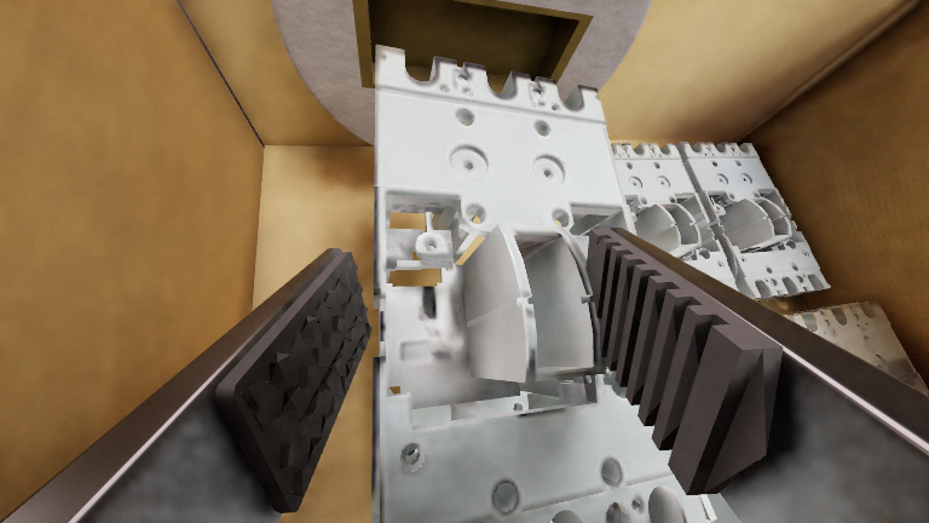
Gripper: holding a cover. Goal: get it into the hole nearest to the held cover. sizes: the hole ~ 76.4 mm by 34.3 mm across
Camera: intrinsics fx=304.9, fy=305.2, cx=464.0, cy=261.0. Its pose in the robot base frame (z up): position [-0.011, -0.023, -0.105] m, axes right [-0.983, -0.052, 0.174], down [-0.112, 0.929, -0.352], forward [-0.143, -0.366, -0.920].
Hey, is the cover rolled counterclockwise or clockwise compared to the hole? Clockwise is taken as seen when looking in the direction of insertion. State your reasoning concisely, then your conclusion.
Across its leading end, its midline runs from (375, 91) to (569, 121)
Matched to the hole, that would run from (375, 96) to (572, 118)
So it's rolled about 3° clockwise
Answer: Clockwise
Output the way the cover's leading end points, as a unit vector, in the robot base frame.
[0.14, -0.99, 0.04]
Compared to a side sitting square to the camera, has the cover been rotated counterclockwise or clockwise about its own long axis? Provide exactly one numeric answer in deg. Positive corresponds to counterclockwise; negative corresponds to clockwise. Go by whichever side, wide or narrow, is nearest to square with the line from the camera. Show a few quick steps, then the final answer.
Across its leading end, its midline runs from (375, 91) to (569, 121)
Square to the camera, that would run from (384, 125) to (587, 88)
So it's rolled about 24° clockwise
Answer: -24
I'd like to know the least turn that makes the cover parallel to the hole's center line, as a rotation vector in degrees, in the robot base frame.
[2, 0, 3]
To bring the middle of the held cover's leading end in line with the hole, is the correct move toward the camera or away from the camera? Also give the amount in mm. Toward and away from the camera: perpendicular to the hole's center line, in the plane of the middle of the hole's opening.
0.6 mm toward
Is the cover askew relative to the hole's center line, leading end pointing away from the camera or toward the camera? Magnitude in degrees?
1° toward
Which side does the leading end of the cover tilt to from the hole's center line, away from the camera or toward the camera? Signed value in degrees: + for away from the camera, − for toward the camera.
-1
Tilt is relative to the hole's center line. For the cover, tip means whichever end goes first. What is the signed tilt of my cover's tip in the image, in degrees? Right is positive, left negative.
4°
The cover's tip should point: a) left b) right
a
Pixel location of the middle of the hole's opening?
(471, 53)
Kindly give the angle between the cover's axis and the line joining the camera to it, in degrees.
46
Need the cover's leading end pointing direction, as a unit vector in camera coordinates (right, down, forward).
[-0.08, -0.95, 0.30]
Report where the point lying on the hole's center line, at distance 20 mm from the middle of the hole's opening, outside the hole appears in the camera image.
(479, 91)
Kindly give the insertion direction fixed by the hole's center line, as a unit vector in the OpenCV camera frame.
[-0.14, -0.93, 0.33]
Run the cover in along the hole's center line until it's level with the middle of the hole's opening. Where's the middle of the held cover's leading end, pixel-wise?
(470, 55)
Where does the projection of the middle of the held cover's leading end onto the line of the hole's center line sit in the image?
(482, 106)
